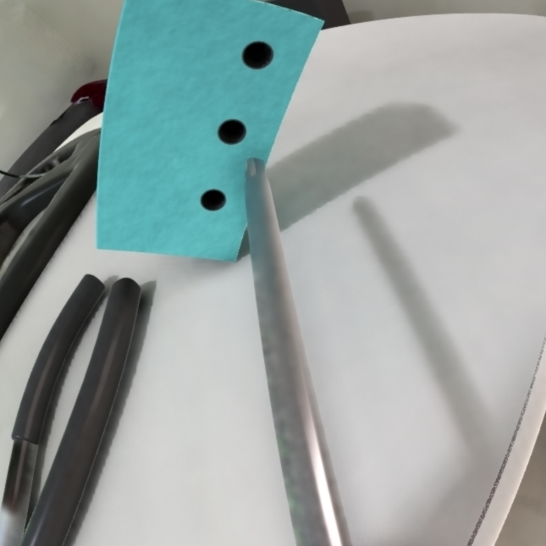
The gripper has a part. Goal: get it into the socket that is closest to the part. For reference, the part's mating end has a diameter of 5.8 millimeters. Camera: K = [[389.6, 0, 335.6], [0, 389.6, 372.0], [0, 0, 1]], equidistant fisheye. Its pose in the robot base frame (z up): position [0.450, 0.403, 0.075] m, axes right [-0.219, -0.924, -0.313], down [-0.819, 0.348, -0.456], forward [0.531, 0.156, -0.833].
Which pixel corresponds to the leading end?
[252, 159]
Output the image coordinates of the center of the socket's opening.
[231, 132]
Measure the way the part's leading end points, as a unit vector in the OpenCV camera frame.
[-0.22, -0.81, 0.55]
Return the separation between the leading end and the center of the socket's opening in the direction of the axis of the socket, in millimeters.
8.0 mm
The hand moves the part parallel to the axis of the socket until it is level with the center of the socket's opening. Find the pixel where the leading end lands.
[251, 147]
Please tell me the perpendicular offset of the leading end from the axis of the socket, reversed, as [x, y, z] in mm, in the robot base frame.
[0.0, 2.4, 6.9]
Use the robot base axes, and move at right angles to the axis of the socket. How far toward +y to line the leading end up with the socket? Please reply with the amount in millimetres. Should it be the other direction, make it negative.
2.4
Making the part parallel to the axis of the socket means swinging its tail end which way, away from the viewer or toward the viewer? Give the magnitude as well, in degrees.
away, 1 degree
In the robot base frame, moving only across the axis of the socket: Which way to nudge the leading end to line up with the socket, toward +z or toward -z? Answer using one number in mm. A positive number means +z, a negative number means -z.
6.9
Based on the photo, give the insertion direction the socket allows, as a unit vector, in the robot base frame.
[1.00, 0.00, 0.00]
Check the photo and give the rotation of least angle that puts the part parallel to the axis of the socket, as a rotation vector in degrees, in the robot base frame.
[0, -1, 0]
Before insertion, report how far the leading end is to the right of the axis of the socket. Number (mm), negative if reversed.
4.8
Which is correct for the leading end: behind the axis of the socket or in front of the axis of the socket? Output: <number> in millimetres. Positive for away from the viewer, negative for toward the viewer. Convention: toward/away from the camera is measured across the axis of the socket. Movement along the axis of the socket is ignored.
5.5
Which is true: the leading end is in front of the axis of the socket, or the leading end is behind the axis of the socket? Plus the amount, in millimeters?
behind, 5.5 mm
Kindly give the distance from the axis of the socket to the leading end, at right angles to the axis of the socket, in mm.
7.3 mm
